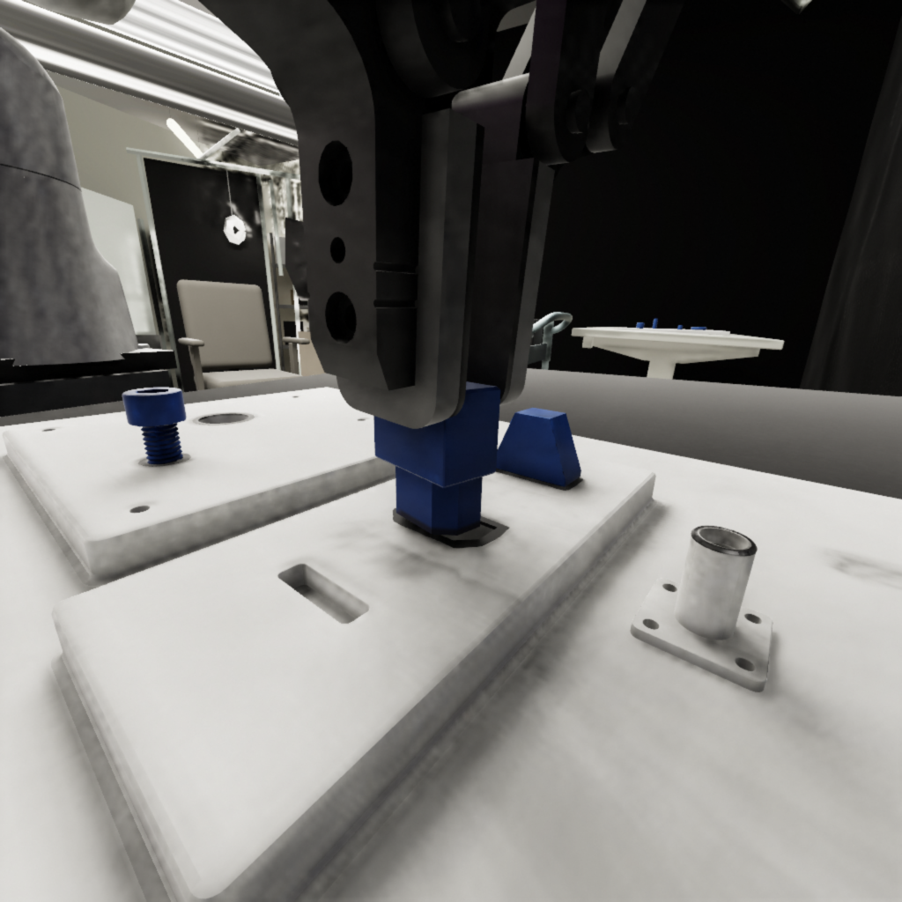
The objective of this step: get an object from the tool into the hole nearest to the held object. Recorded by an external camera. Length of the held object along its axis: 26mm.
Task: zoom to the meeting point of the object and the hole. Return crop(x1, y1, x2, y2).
crop(270, 370, 520, 620)
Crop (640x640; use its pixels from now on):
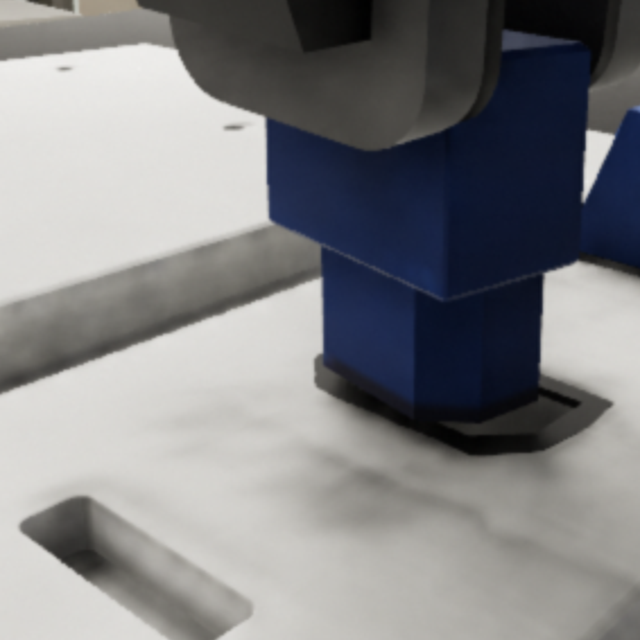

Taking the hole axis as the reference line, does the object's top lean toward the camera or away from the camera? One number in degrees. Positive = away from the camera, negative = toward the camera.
+1

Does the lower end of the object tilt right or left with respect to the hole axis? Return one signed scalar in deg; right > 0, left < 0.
0

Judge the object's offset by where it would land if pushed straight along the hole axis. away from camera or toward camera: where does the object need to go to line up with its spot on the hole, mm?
away from camera, 2.1 mm

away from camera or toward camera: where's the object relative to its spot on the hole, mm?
toward camera, 2.1 mm
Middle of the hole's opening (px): (449,387)
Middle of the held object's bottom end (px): (414,374)
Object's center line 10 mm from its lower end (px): (415,248)
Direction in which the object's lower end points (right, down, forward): [-0.02, 0.96, 0.29]
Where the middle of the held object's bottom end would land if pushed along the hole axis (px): (414,399)
